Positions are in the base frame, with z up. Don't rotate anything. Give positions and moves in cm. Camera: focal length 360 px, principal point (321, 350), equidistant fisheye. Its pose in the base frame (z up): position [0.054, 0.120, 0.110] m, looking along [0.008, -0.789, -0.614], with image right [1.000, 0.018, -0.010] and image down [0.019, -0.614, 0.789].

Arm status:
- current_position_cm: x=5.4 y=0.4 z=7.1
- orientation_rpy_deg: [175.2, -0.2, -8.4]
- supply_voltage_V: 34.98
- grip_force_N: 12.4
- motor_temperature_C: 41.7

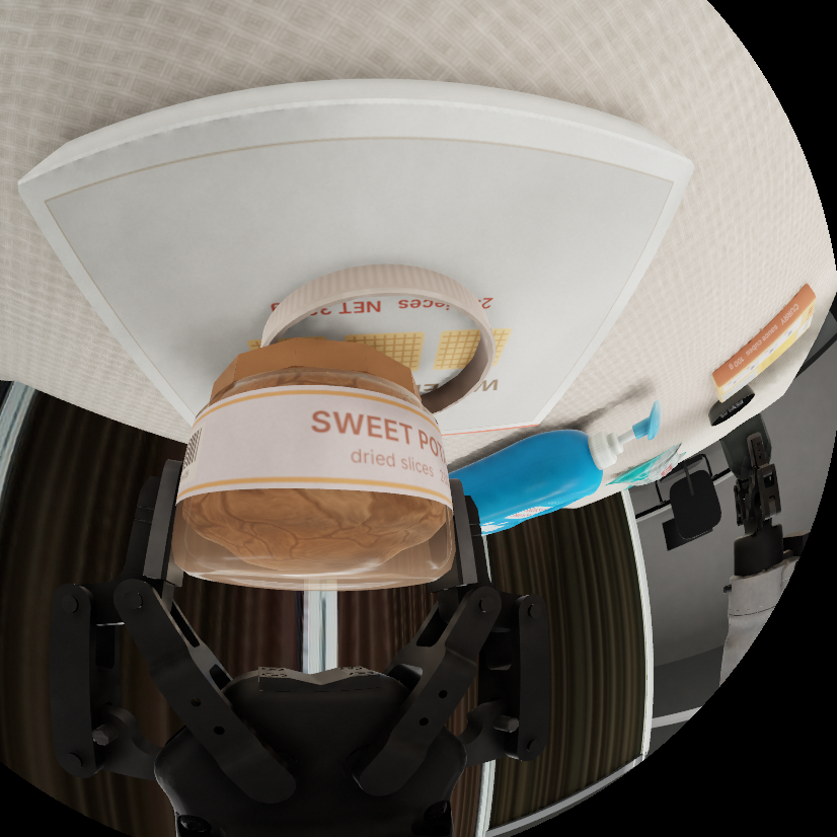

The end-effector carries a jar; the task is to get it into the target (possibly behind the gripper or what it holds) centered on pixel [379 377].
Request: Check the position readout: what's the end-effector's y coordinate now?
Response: 0.4

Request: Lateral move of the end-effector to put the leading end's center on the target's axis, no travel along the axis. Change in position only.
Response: x=2.1 y=1.3 z=0.0

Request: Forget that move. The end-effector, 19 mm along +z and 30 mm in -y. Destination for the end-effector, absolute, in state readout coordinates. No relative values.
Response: x=5.4 y=-2.6 z=9.0
